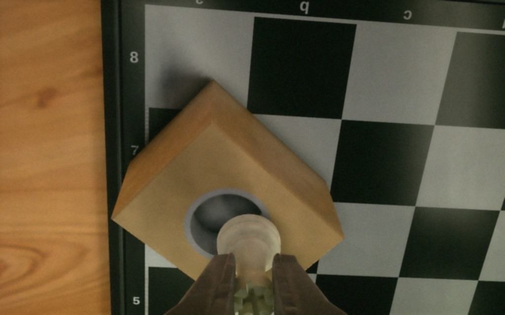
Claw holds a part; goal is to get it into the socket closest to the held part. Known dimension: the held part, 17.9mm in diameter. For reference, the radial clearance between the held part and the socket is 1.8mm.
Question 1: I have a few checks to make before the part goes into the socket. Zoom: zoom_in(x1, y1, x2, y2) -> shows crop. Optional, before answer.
zoom_in(150, 135, 330, 315)
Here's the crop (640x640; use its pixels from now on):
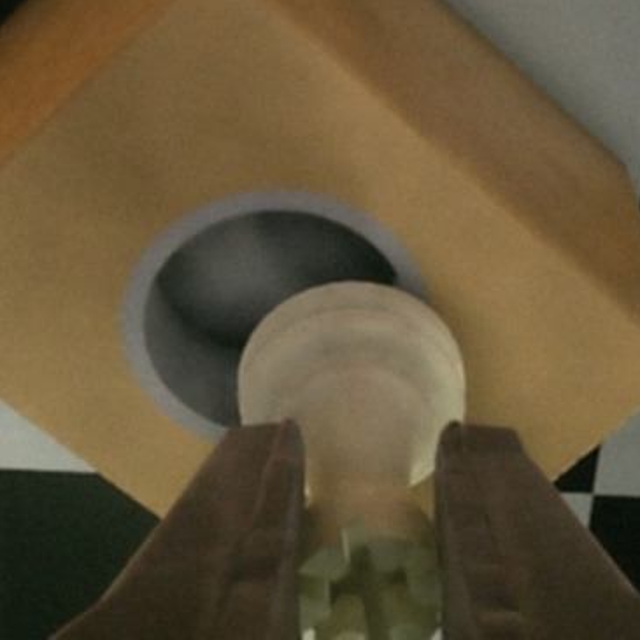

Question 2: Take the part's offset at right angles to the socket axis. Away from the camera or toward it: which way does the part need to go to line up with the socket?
toward

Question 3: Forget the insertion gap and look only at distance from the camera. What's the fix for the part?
Move it toward the camera.

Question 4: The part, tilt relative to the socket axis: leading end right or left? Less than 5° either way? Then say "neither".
neither
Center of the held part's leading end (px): (350, 375)
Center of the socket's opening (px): (276, 325)
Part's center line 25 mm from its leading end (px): (366, 578)
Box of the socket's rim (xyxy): [143, 210, 409, 434]
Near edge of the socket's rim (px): (271, 209)
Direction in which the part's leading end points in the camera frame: [-0.05, -0.43, 0.90]
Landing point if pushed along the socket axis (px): (349, 358)
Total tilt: 0°
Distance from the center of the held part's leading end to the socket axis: 7 mm
